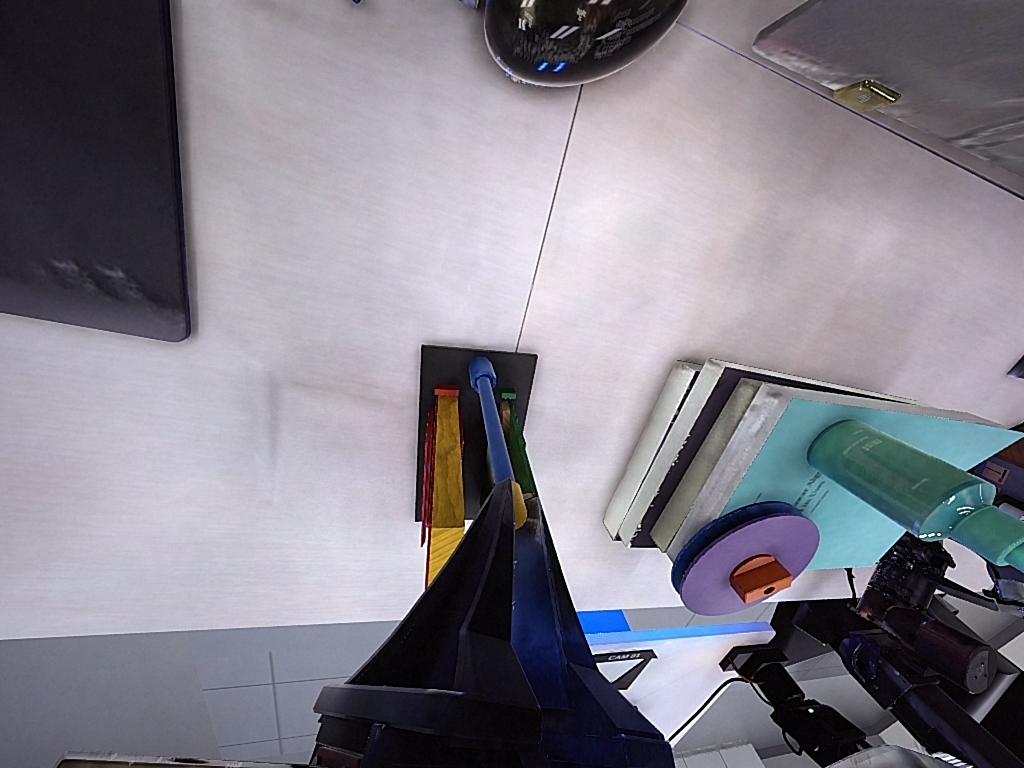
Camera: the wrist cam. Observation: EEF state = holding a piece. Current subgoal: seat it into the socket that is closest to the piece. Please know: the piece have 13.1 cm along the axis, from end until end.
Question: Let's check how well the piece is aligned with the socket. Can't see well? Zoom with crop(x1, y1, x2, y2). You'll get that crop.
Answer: crop(430, 330, 530, 430)
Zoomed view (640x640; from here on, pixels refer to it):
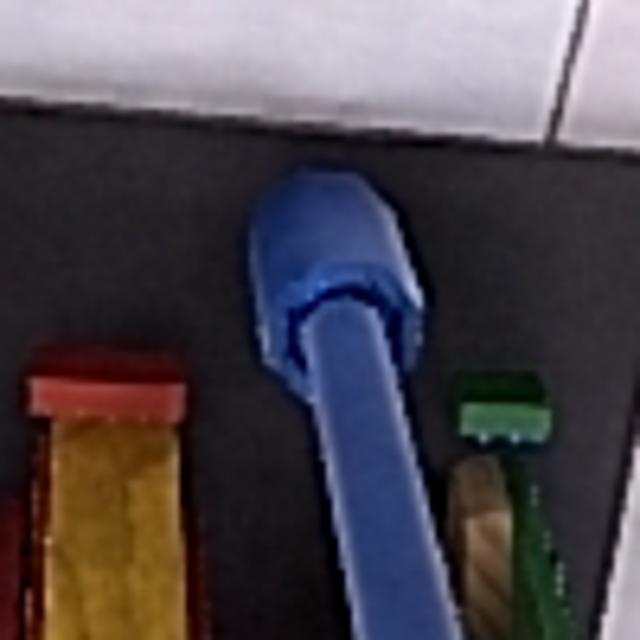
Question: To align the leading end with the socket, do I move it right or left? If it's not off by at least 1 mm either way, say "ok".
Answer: ok
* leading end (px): (340, 322)
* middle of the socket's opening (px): (344, 334)
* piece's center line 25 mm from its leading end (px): (362, 425)
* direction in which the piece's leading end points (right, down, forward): [-0.17, -0.45, 0.88]
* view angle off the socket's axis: 26°
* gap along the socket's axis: 0.3 mm
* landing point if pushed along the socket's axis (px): (340, 321)
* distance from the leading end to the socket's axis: 1.8 mm
